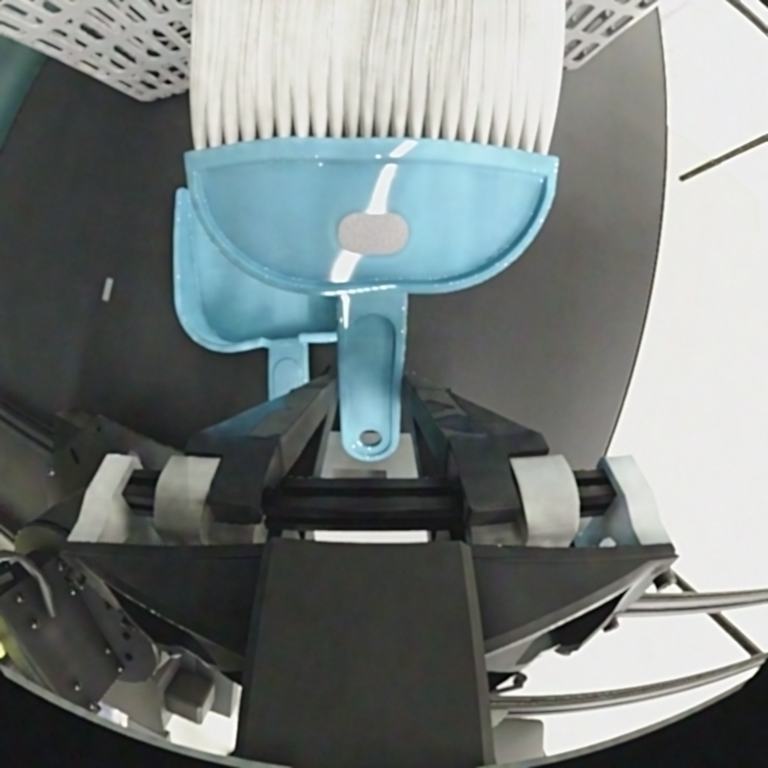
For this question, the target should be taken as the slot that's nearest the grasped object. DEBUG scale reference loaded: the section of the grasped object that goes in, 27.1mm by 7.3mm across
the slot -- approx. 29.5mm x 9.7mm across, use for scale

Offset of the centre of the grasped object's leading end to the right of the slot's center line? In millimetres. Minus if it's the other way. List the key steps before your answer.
Leading end at (369, 456), slot at (358, 475)
Gap along the axis ≈ 13.5 mm
Pushed straight in, it lands at (369, 476)
Its miss has a component of 10.7 px to the right
Scale that way ≈ 1.95 px/mm
Offset = 10.7 / 1.95 = 5.5 mm
Final answer: 5.5

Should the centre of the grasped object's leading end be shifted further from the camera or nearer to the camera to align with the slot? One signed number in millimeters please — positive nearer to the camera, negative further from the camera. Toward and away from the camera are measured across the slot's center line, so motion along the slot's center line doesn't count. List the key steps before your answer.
Leading end at (369, 456), slot at (358, 475)
Gap along the axis ≈ 13.5 mm
Pushed straight in, it lands at (369, 476)
Its miss has a component of 0.7 px nearer to the camera
Scale that way ≈ 1.35 px/mm
Offset = 0.7 / 1.35 = 0.5 mm
Final answer: -0.5

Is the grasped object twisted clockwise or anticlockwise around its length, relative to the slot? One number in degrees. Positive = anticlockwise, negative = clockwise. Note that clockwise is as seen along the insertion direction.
1

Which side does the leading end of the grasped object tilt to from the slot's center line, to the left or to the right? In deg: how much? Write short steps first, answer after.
Leading end at (369, 456)
50 mm back along its center line: (371, 370)
If it were straight, that would be at (371, 366)
The difference has a component of 0.7 px to the right
At about 2.41 px/mm, that's 0.7 / 2.41 = 0.3 mm
Its back end leans asin(0.3 / 50) = 0° that way
Final answer: 0°

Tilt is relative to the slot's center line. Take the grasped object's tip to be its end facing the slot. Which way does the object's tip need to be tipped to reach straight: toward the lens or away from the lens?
Toward the lens, by 4°.

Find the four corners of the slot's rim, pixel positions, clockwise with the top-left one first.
(330, 467), (386, 469), (387, 482), (328, 480)

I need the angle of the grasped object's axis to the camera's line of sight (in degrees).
44°

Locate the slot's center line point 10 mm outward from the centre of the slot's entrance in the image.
(358, 461)
